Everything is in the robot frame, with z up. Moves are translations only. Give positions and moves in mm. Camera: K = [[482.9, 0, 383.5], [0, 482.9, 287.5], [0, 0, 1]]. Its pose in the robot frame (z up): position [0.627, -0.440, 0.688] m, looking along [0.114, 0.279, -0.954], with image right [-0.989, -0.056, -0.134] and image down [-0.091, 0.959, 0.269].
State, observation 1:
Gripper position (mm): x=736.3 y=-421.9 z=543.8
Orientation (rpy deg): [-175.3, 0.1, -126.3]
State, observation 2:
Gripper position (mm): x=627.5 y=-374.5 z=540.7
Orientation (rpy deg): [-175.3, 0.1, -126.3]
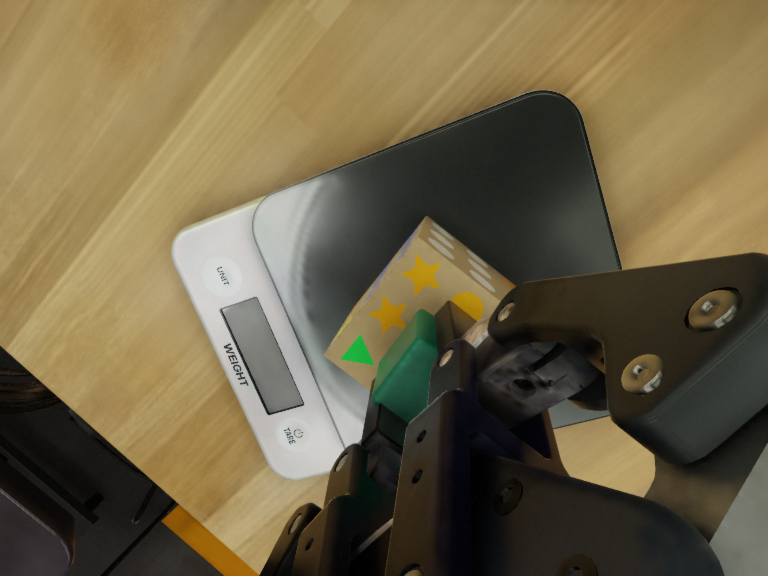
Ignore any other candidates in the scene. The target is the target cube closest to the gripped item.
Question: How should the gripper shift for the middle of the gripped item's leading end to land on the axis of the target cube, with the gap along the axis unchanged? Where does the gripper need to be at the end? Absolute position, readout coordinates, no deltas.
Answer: x=627.3 y=-374.4 z=540.7
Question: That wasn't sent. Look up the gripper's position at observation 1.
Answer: x=736.3 y=-421.9 z=543.8
